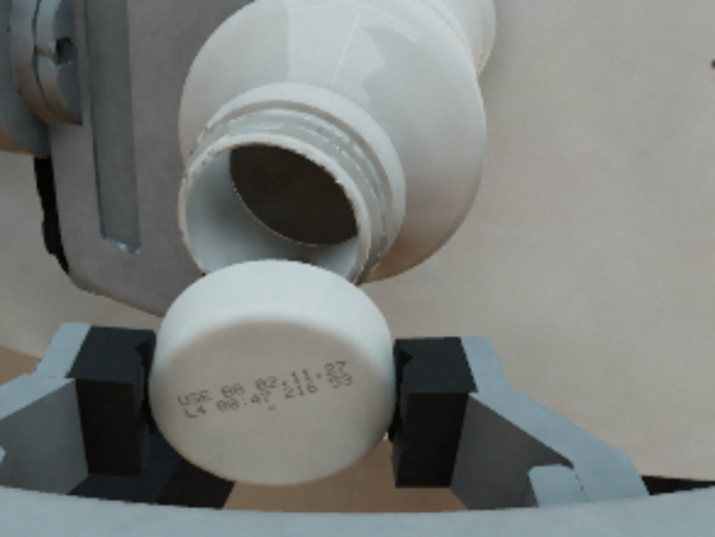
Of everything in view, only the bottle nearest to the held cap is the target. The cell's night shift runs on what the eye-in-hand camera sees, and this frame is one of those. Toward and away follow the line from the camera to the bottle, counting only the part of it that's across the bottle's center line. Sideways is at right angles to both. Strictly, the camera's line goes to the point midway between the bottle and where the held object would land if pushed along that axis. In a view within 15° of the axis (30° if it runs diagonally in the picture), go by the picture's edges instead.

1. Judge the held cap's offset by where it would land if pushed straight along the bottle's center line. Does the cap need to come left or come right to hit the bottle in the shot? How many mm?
Left, 11 mm

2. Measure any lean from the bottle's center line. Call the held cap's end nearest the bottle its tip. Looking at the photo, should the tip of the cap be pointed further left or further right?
It should be pointed further right.

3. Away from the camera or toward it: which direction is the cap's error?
Away from the camera.
